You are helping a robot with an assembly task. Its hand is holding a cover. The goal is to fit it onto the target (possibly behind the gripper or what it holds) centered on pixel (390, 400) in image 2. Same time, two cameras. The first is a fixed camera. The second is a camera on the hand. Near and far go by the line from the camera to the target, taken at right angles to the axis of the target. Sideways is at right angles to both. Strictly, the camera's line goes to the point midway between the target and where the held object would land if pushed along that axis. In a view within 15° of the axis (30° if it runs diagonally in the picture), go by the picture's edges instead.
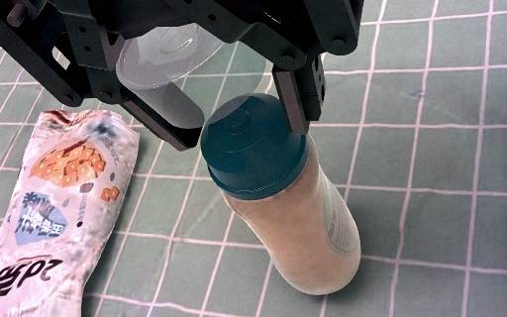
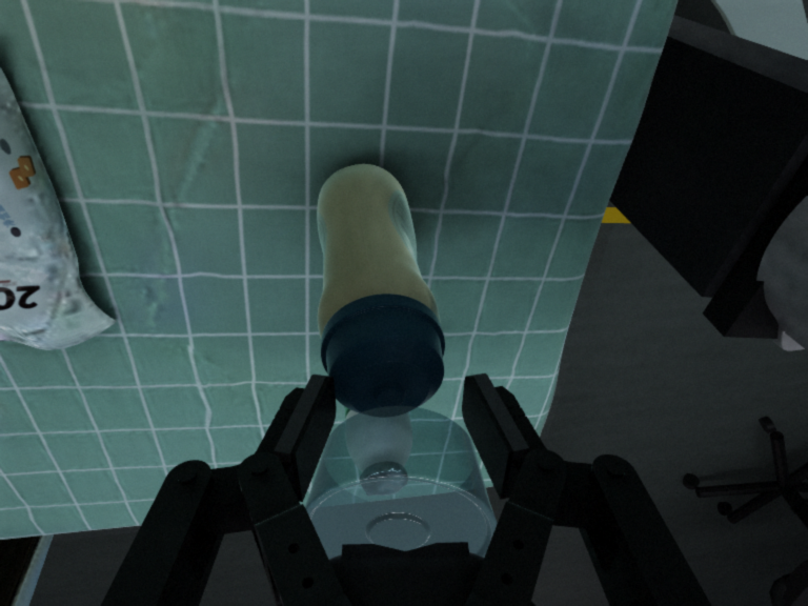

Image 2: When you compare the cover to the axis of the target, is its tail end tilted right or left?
Left
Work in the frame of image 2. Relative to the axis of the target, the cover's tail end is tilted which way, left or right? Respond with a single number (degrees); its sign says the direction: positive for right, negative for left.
-8
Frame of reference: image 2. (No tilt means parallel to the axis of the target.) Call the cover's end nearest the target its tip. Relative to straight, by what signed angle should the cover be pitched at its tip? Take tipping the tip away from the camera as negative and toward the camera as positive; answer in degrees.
+5°
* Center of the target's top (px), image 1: (235, 117)
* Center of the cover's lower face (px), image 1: (212, 80)
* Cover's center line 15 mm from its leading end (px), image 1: (192, 54)
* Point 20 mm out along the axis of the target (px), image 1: (217, 88)
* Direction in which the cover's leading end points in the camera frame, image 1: [0.46, 0.58, 0.68]
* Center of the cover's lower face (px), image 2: (399, 459)
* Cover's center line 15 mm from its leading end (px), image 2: (398, 501)
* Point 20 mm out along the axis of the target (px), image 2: (397, 447)
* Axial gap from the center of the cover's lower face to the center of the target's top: 25 mm
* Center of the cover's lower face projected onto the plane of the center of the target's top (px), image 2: (390, 399)
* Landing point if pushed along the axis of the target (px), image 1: (235, 116)
